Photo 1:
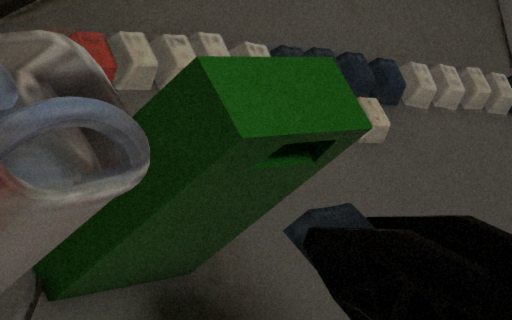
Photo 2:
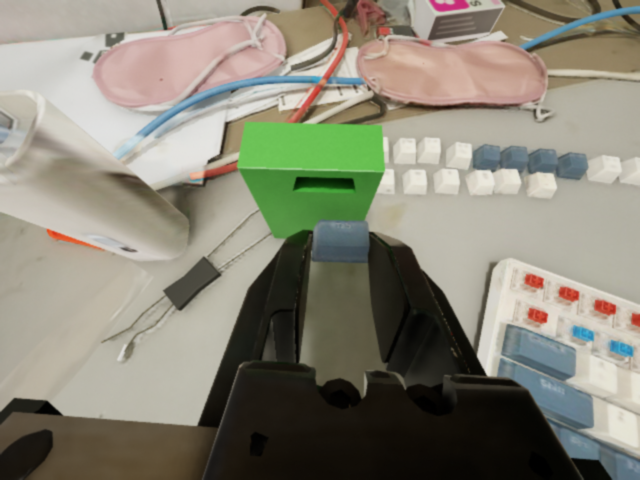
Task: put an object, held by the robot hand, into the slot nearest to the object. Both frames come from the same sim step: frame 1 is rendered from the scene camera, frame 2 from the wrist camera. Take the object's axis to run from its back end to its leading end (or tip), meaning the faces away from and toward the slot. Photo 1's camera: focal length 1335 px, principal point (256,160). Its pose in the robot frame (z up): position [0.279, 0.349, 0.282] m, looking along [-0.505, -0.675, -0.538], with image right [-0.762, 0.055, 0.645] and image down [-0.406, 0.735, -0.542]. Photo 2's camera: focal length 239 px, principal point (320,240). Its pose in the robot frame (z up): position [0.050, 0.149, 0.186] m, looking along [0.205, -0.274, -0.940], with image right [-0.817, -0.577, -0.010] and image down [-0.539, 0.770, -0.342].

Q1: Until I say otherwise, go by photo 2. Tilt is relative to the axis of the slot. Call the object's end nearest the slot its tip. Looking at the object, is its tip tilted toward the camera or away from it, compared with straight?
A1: away
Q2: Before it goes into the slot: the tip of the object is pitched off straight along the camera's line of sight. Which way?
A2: Away from the lens
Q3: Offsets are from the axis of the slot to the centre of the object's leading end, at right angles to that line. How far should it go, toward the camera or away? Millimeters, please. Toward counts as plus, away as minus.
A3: +10 mm
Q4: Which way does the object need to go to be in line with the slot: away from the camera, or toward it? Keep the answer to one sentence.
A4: It needs to go toward the camera.
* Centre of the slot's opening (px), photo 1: (297,153)
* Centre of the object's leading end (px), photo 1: (319,214)
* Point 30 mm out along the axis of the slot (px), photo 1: (349,246)
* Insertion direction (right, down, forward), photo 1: [-0.46, -0.84, 0.29]
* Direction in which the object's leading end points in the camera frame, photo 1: [-0.59, -0.71, 0.38]
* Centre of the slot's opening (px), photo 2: (324,185)
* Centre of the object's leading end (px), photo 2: (342,224)
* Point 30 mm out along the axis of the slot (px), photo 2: (322,247)
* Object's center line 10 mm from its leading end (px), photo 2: (342,242)
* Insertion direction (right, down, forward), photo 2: [0.04, -0.94, 0.34]
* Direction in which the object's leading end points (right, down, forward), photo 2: [0.03, -0.85, 0.53]
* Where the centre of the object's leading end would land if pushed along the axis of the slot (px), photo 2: (342,196)
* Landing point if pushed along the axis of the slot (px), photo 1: (294,169)
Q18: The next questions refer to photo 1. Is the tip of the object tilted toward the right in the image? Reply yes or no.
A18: no
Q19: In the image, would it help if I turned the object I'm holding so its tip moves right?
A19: Yes
